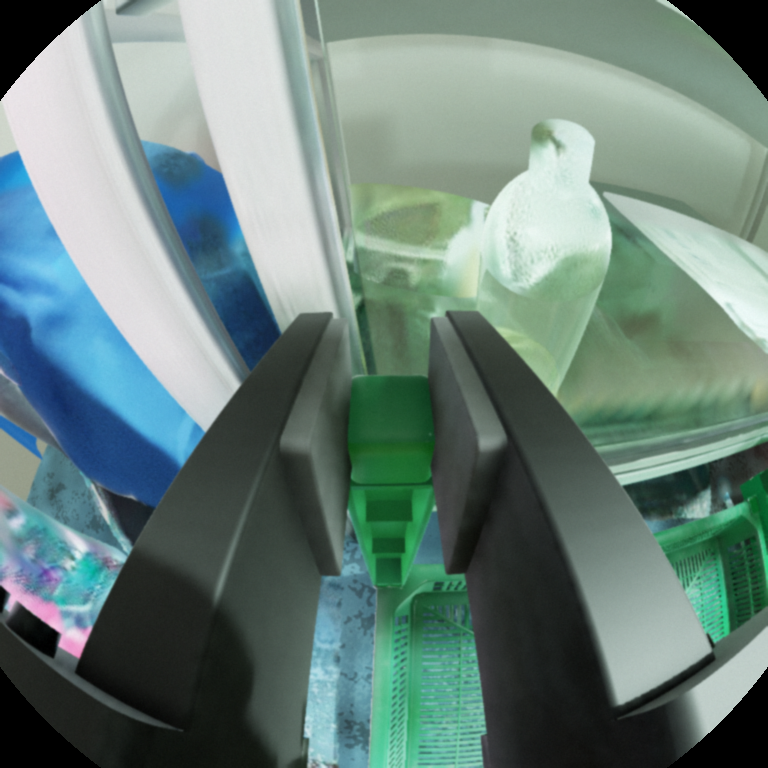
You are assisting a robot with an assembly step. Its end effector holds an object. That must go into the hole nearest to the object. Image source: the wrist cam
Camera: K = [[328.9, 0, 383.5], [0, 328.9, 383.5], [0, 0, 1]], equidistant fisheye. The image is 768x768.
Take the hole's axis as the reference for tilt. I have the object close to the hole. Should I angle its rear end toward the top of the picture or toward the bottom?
Bottom
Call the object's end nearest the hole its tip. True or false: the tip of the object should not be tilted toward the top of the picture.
False
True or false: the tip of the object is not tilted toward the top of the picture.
True
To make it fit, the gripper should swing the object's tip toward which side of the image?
Right
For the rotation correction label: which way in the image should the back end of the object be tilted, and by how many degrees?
Left, 5°
